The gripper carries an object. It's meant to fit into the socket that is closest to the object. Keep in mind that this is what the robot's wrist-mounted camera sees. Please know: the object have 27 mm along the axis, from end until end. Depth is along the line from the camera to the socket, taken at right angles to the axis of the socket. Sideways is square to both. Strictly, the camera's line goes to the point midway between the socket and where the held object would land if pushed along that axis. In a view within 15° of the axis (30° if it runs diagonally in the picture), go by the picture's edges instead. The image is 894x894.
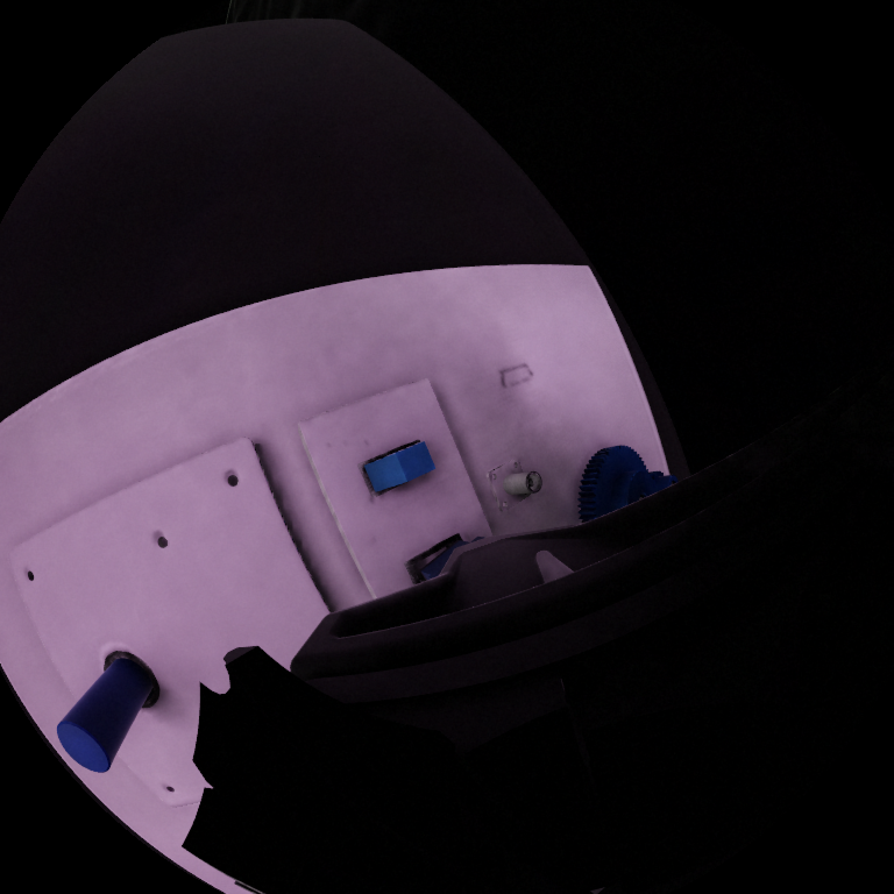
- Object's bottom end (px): [445, 565]
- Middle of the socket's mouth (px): [440, 565]
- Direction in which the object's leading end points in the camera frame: [-0.49, 0.14, 0.86]
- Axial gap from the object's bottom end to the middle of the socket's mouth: 0.0030 m
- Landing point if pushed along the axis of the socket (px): [441, 563]
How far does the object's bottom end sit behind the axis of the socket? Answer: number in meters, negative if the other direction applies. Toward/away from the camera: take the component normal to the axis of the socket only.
0.0001
